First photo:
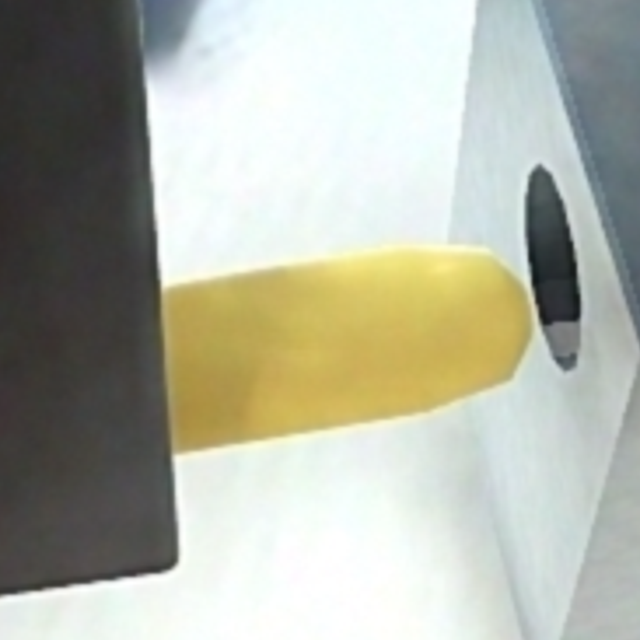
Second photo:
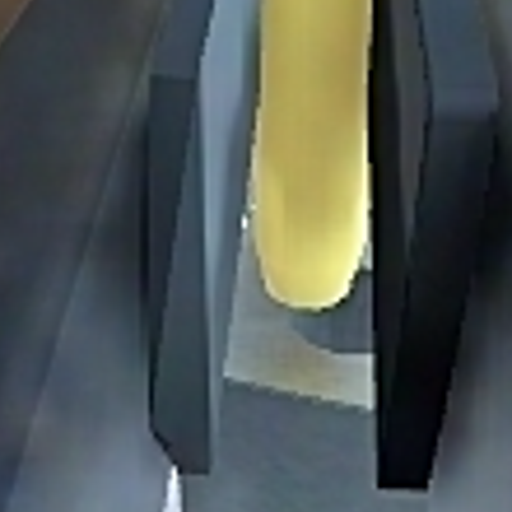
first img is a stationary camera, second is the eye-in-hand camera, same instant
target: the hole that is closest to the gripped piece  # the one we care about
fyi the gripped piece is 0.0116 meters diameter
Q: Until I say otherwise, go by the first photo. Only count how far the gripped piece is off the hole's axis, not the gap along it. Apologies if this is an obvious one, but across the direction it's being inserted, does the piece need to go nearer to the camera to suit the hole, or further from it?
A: further

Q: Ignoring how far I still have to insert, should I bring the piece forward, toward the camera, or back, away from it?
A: I should bring it back.

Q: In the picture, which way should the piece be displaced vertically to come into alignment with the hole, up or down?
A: Up

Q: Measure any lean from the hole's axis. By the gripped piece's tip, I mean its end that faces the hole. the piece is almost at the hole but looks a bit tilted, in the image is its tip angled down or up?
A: its tip is angled up.
